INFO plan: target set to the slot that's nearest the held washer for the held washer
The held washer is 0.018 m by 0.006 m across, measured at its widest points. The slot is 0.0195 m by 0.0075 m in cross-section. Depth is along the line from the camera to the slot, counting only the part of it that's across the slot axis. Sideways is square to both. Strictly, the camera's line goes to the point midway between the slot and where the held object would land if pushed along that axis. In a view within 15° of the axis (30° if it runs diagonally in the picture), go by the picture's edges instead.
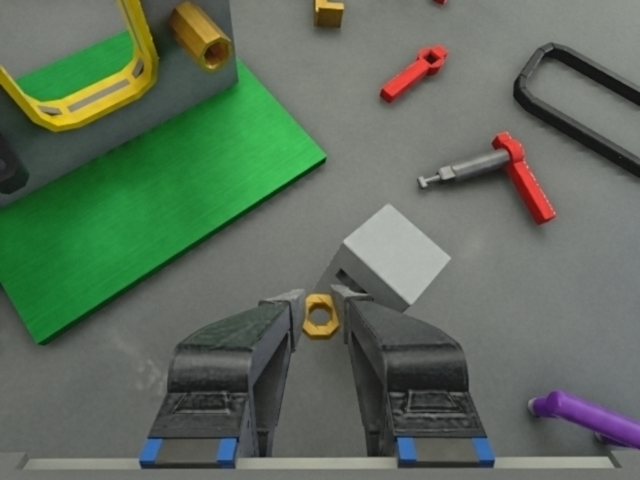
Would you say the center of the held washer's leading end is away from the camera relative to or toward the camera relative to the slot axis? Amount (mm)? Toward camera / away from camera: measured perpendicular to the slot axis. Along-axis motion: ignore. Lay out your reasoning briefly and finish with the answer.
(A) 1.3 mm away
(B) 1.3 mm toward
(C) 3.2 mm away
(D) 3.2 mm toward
Leading end at (334, 302), slot at (353, 287)
Gap along the axis ≈ 10.5 mm
Pushed straight in, it lands at (349, 288)
Its miss has a component of 4.2 px away from the camera
Scale that way ≈ 1.33 px/mm
Offset = 4.2 / 1.33 = 3.2 mm
Answer: C
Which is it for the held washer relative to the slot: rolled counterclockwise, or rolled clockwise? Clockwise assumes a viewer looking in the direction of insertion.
counterclockwise
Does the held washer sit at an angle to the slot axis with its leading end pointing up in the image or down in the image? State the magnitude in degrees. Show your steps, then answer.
Leading end at (334, 302)
10 mm back along its center line: (318, 318)
If it were straight, that would be at (319, 316)
The difference has a component of 0.0 px up in the image
At about 2.46 px/mm, that's 0.0 / 2.46 = 0.0 mm
Its back end leans asin(0.0 / 10) = 0° that way
Answer: 0°
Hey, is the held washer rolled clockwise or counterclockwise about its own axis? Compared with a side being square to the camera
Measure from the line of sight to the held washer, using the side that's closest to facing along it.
counterclockwise
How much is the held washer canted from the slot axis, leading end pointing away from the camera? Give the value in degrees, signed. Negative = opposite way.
-13
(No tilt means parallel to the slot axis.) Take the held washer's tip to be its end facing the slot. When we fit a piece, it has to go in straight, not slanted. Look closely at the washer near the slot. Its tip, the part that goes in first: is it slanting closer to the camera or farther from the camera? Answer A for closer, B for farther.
A
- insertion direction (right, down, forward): [0.63, -0.50, 0.59]
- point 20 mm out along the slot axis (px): (324, 315)
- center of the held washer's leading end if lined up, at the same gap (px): (339, 301)
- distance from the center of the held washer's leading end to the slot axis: 3.3 mm
